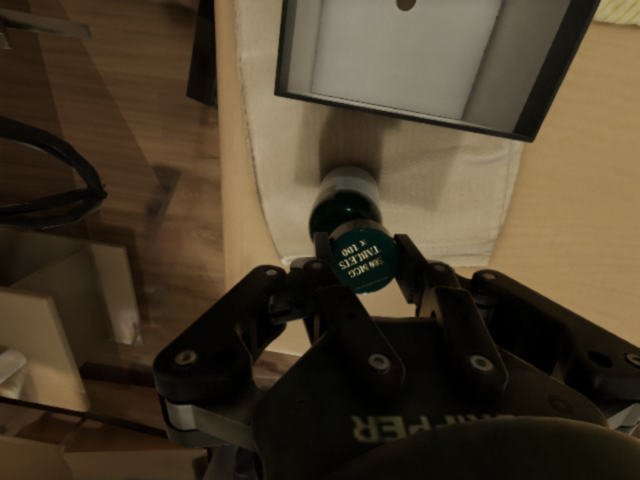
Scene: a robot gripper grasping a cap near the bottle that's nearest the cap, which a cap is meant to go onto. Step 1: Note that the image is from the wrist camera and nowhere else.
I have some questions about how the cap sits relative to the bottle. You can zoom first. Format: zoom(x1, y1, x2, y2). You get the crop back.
zoom(270, 150, 430, 310)
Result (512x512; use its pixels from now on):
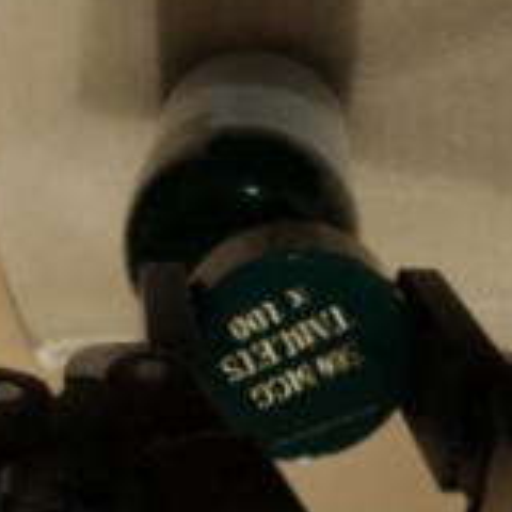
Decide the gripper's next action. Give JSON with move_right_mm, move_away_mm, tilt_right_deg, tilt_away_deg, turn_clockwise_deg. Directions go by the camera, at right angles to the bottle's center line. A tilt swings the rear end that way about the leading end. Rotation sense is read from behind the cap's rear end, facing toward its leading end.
{"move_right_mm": -9.7, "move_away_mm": -0.2, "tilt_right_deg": -7, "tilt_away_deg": 2, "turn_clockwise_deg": 0}
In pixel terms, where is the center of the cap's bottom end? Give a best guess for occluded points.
[287, 326]
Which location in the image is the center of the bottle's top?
[234, 303]
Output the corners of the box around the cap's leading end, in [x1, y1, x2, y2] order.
[174, 220, 400, 423]
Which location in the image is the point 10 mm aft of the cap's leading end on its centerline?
[294, 352]
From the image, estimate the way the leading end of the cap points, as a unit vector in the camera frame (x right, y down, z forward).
[0.00, -0.40, 0.91]
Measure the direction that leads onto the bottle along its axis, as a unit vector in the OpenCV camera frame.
[0.12, -0.44, 0.89]
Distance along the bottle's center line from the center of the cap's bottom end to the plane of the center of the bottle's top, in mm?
7.6 mm
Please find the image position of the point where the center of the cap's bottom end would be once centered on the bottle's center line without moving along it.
[232, 322]
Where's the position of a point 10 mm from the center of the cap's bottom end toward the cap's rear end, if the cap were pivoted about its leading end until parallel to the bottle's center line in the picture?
[287, 354]
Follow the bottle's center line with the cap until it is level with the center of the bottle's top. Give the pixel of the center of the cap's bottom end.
[287, 306]
